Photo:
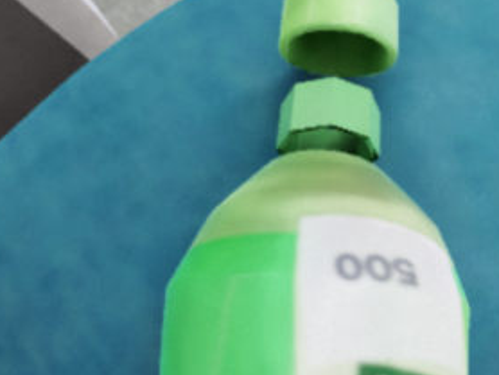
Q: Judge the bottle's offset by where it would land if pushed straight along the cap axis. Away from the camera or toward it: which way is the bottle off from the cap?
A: away
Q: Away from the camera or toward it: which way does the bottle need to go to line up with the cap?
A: toward
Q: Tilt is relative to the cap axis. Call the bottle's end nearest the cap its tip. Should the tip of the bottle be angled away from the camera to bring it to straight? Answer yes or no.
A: no
